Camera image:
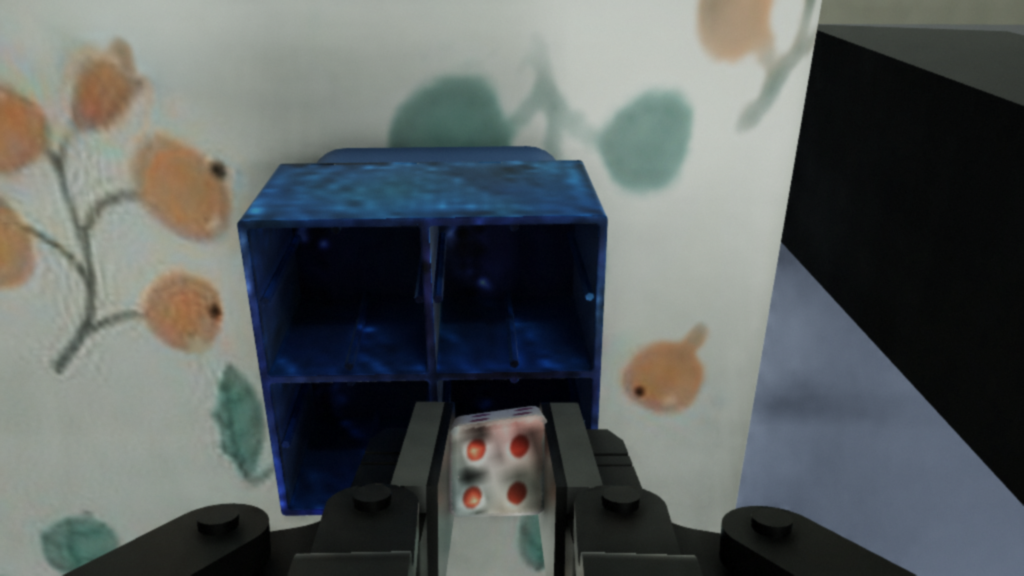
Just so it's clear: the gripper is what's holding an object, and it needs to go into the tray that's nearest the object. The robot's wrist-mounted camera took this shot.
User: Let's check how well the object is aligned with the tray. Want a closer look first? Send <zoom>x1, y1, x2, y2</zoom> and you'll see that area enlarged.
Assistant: <zoom>330, 266, 640, 576</zoom>
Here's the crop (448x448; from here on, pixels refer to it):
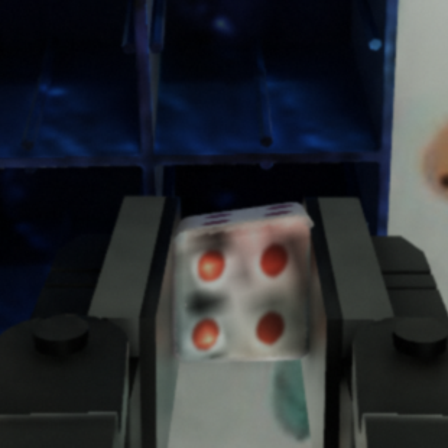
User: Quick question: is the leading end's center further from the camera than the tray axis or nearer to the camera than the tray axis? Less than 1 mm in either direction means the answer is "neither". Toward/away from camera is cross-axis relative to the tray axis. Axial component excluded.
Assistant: Nearer
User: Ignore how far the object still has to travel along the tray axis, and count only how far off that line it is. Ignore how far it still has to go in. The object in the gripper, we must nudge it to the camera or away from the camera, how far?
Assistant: Away from the camera, 3 mm.
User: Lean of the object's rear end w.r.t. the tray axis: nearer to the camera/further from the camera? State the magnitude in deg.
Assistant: 26.2 degrees nearer
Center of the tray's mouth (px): (267, 259)
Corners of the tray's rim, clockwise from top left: (153, 165), (380, 161), (371, 345), (160, 350)
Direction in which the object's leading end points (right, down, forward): [-0.02, 0.04, 1.00]
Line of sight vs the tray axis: 34.2 degrees
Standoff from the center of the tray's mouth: 6 mm
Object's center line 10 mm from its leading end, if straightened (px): (244, 317)
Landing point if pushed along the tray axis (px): (240, 240)
